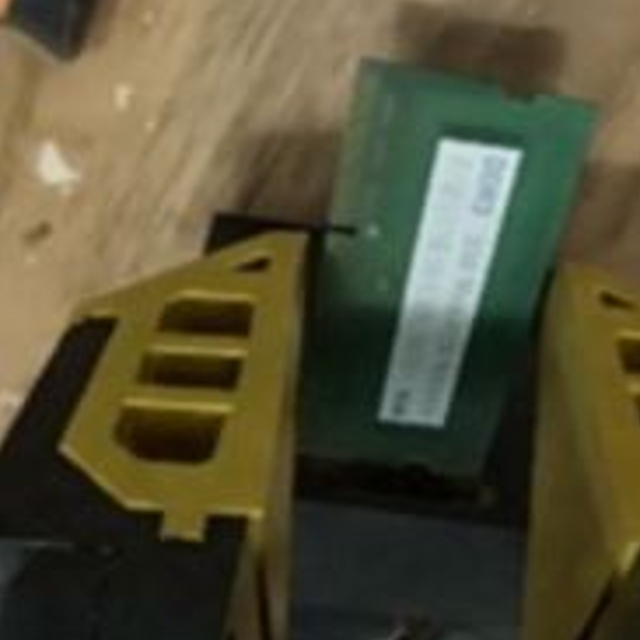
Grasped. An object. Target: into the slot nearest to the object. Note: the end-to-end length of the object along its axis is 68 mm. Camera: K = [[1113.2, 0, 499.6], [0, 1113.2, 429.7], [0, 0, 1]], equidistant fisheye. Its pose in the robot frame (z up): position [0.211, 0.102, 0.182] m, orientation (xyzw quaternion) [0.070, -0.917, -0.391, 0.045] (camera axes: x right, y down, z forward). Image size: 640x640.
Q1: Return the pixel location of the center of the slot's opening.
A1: (381, 479)
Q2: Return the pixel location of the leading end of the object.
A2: (385, 463)
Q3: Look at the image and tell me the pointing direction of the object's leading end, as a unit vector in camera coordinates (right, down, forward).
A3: [-0.24, 0.70, 0.67]
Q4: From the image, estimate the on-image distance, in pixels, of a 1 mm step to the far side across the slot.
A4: 4.7
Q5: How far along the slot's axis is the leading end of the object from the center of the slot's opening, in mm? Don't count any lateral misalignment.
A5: 2.0 mm
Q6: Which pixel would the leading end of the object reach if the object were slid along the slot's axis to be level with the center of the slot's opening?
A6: (383, 471)
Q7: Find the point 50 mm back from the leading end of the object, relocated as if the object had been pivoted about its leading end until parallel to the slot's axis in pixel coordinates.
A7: (456, 211)
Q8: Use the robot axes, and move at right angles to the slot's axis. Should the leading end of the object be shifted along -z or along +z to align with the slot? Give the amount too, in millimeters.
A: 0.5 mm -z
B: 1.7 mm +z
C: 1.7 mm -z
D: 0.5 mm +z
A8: B
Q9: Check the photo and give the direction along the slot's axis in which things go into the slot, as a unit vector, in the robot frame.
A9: [0.09, 1.00, 0.00]
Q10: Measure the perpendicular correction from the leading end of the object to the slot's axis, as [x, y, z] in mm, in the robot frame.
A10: [0.3, 0.0, 1.7]
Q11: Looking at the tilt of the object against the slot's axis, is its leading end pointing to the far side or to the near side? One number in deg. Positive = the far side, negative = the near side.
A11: -2
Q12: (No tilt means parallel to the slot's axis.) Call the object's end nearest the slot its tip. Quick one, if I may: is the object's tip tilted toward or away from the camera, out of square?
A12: Toward
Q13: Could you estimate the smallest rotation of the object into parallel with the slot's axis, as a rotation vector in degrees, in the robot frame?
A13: [-2, 0, -1]
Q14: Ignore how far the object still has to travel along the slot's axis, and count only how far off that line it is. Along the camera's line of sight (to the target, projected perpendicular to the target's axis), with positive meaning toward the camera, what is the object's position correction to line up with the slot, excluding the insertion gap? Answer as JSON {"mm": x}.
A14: {"mm": 1.7}
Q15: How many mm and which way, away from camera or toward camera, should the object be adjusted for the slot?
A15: 1.7 mm toward the camera.
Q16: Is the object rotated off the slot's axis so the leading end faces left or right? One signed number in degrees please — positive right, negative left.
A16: 1
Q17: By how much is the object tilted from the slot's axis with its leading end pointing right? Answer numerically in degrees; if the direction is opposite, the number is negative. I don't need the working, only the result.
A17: 1
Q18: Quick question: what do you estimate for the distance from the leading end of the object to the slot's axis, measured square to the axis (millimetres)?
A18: 1.7 mm
